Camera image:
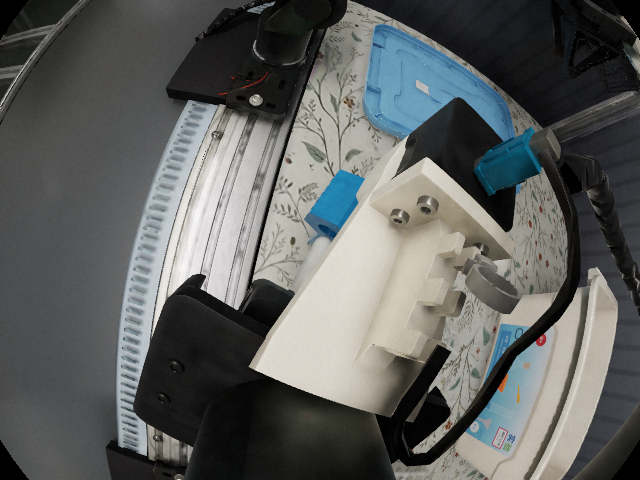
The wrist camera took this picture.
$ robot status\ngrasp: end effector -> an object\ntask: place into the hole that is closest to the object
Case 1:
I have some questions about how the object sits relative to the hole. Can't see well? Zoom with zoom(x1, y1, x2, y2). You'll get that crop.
zoom(280, 200, 380, 300)
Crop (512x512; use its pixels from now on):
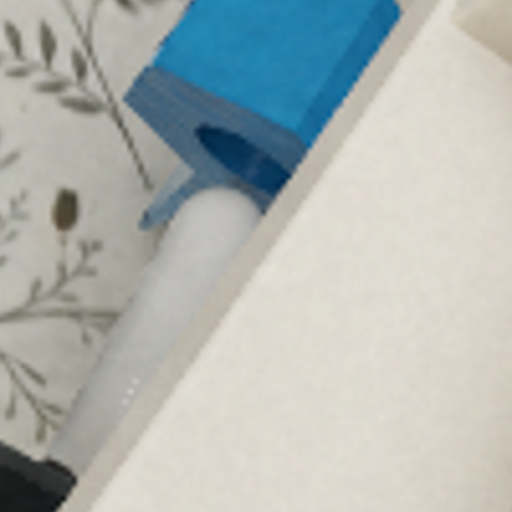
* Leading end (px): (239, 193)
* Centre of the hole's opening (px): (246, 161)
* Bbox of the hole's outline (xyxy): [195, 125, 297, 196]
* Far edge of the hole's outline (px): (237, 175)
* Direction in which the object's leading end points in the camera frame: [0.43, -0.82, 0.36]
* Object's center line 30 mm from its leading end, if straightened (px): (124, 370)
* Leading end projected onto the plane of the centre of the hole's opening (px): (258, 165)
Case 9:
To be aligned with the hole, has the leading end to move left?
Yes
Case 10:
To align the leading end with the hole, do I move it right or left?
Left
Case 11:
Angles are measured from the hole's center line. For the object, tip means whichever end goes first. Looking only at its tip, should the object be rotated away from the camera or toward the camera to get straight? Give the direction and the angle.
Toward the camera, 6.5°
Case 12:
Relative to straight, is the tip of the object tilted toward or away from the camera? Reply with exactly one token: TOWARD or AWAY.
AWAY
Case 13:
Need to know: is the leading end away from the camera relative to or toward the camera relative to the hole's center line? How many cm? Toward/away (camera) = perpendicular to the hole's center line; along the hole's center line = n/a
Can't tell exactly from this view: probably between 1.0 cm toward and 0.1 cm away. I'd look again from closer, or from another side.
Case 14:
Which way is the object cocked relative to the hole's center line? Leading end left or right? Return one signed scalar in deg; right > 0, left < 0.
-5.3
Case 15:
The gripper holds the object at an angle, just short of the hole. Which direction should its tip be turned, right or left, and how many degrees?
Right, 5.3 degrees
